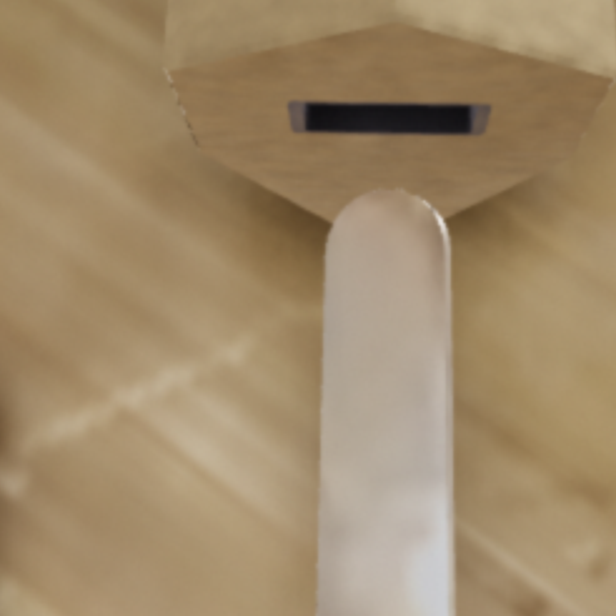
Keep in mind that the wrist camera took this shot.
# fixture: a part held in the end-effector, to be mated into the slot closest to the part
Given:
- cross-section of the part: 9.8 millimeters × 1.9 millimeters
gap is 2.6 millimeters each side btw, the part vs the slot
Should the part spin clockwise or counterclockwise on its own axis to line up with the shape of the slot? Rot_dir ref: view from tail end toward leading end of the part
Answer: Clockwise
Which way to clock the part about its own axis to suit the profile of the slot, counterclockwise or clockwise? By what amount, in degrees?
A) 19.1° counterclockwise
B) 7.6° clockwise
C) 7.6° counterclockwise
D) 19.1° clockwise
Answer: D
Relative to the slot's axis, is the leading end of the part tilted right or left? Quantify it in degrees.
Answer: 0.2° left
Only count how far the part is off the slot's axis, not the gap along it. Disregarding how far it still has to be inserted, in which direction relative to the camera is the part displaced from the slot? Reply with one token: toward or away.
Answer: toward
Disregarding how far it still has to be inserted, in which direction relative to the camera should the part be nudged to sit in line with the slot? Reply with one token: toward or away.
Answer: away
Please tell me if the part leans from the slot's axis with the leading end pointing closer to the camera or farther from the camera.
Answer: Closer
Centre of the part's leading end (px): (387, 190)
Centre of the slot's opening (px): (389, 119)
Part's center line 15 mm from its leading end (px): (386, 386)
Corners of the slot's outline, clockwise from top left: (301, 103), (478, 106), (471, 133), (304, 131)
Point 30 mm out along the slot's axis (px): (385, 482)
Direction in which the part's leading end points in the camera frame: [0.00, -0.94, 0.33]
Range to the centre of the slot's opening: 10.1 cm
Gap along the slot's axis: 8.5 mm
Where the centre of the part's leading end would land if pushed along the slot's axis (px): (388, 90)
